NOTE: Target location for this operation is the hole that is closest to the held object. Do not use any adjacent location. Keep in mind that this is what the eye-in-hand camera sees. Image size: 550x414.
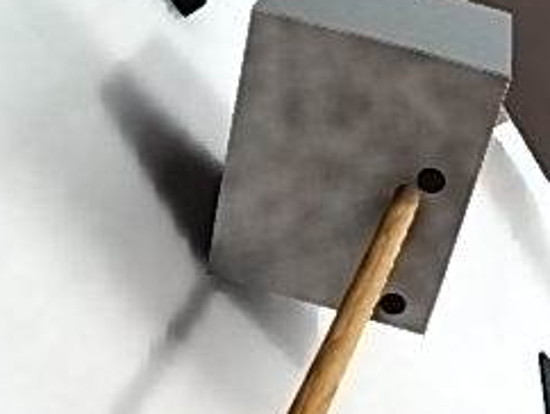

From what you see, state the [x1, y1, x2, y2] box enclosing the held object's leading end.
[395, 182, 420, 205]
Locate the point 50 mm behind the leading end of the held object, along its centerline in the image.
(371, 275)
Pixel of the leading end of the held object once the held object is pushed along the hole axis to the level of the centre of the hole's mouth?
(408, 191)
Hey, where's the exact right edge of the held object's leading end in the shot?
(420, 197)
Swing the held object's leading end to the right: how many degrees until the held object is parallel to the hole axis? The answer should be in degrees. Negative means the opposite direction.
-5.2
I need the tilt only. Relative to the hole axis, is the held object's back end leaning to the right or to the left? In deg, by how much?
Left, 5.2°
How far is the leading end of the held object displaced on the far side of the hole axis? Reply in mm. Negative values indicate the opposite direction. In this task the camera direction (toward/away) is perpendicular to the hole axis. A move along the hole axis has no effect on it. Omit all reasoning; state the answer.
5.4
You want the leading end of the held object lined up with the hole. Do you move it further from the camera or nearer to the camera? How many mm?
Nearer, 5.4 mm
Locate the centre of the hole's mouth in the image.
(431, 180)
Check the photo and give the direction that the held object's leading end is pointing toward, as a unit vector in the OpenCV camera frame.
[0.32, -0.52, 0.79]
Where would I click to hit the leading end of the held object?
(408, 194)
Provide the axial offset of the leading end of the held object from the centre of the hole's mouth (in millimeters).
1.7 mm
